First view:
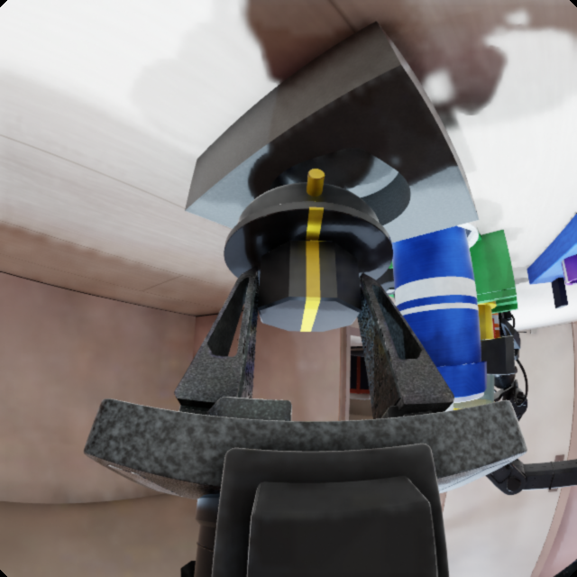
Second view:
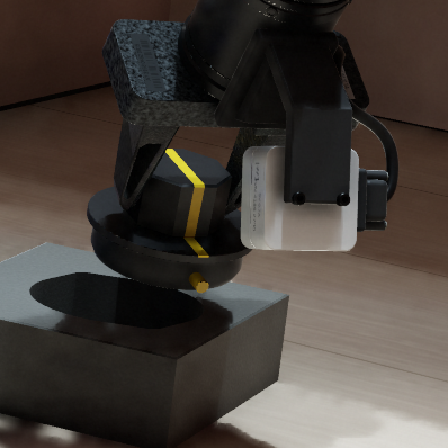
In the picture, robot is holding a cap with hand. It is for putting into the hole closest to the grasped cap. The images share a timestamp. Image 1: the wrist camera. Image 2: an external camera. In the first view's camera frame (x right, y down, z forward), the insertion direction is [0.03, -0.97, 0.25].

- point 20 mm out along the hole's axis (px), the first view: [341, 234]
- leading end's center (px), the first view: [308, 230]
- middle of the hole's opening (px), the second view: [116, 299]
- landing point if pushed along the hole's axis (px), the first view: [308, 194]

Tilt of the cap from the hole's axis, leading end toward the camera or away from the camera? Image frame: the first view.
away
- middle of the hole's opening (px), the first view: [339, 203]
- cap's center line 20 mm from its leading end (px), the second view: [172, 218]
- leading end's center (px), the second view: [164, 258]

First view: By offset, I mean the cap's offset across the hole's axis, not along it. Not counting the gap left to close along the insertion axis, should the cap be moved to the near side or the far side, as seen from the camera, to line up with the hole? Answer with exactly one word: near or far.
far

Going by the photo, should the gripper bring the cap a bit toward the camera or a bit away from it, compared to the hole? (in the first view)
A bit away from the camera, 10 mm.

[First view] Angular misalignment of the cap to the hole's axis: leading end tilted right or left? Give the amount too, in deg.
1 degree left

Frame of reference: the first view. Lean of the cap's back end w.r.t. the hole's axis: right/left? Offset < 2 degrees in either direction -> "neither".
neither
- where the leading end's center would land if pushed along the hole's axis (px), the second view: [159, 304]
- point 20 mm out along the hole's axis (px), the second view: [121, 257]

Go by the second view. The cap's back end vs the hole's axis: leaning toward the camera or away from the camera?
toward
